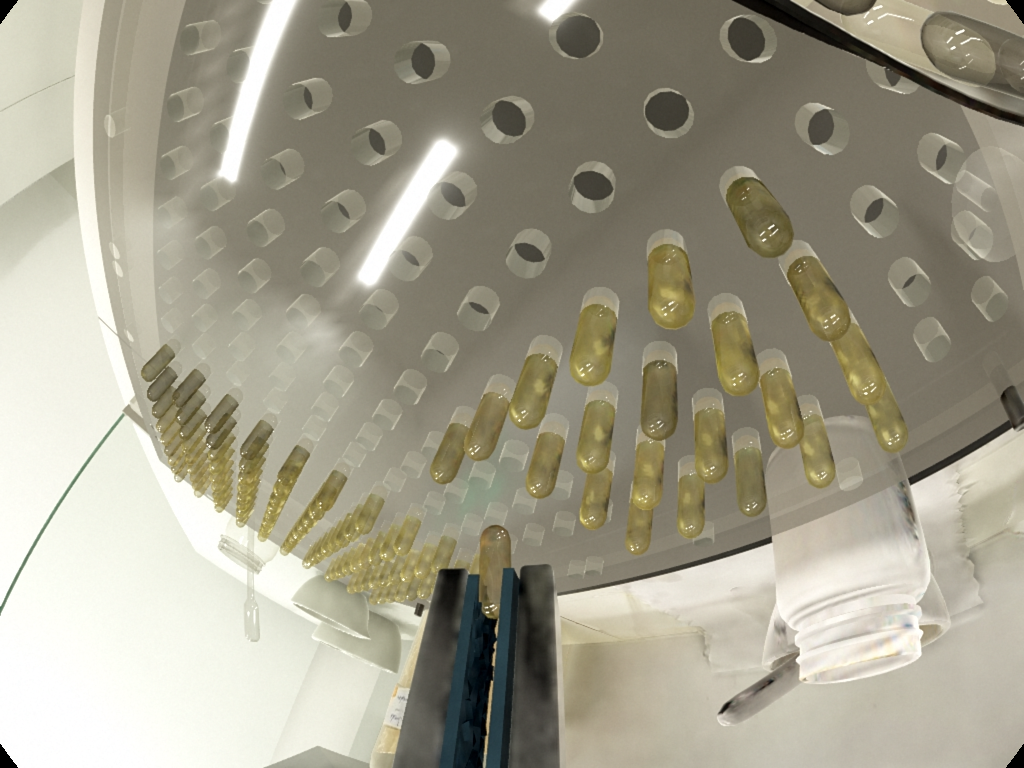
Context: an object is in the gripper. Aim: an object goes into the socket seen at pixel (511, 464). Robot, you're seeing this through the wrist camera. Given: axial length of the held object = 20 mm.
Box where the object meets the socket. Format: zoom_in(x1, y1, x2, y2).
zoom_in(340, 360, 660, 680)
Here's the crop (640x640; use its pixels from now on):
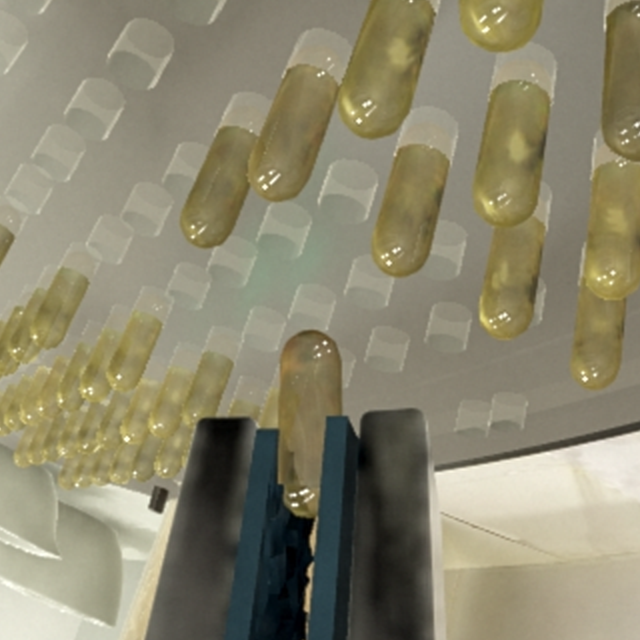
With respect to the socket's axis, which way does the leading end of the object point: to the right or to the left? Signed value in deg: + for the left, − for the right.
+15
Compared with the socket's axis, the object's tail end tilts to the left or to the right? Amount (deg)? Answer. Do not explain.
Right, 15°
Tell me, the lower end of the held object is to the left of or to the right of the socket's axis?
Right
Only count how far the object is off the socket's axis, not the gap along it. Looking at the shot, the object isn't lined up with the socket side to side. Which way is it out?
Right
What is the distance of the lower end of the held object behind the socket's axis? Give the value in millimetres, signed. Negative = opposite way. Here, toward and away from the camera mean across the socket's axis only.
-8
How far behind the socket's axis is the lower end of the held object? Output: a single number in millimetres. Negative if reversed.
-8
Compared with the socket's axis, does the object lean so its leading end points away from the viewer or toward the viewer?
Away
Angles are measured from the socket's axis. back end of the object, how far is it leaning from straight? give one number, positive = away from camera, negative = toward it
-3°
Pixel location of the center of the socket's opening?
[342, 209]
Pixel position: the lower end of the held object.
[310, 332]
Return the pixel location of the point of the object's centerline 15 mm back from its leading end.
[310, 472]
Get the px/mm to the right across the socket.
8.1
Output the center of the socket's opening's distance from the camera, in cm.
10.6 cm
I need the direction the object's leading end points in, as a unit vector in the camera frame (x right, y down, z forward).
[-0.02, -0.71, 0.71]
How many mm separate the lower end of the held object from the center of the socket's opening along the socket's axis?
21 mm
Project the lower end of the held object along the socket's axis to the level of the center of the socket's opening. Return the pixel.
[360, 173]
